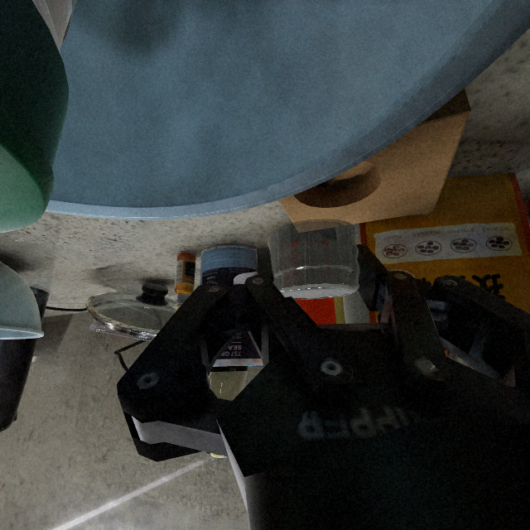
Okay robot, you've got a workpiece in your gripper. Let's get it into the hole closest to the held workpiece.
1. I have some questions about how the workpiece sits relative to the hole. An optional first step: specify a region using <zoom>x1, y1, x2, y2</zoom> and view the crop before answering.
<zoom>180, 100, 420, 340</zoom>
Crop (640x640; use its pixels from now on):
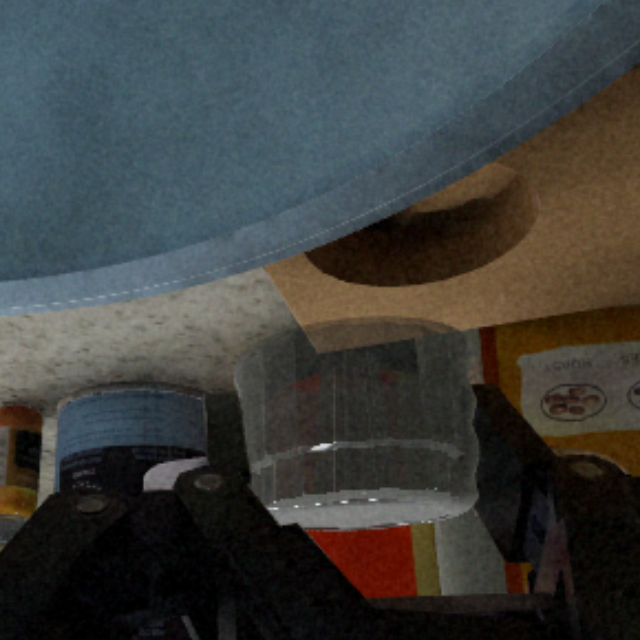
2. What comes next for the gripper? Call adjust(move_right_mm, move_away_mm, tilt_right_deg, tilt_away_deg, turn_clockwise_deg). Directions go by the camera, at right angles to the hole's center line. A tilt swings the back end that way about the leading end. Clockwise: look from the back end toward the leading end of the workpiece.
adjust(16.7, 0.3, 0, -5, 0)
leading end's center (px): (349,358)
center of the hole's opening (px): (416,230)
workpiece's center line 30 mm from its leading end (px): (359,495)
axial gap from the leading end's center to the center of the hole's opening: 29.4 mm
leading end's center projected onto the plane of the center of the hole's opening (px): (341,240)
